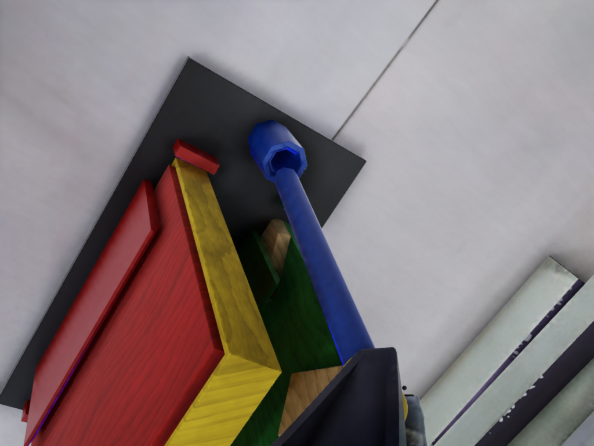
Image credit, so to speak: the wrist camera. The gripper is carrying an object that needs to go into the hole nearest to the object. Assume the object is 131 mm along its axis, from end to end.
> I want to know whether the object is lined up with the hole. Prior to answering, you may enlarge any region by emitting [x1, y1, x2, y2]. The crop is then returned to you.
[250, 130, 350, 230]
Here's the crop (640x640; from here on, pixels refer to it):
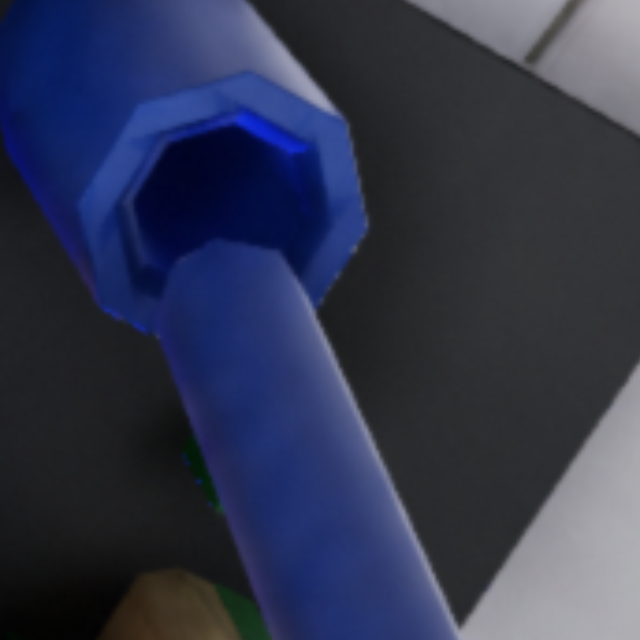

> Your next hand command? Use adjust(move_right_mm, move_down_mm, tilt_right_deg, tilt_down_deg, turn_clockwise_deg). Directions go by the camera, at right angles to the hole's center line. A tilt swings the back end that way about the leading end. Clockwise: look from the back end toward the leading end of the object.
adjust(1.2, -3.2, 4, -4, 0)
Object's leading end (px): (222, 289)
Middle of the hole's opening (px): (224, 217)
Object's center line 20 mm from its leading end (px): (283, 436)
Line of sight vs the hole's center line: 25°

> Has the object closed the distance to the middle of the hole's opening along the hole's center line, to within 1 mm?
No
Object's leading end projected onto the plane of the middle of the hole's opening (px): (206, 266)
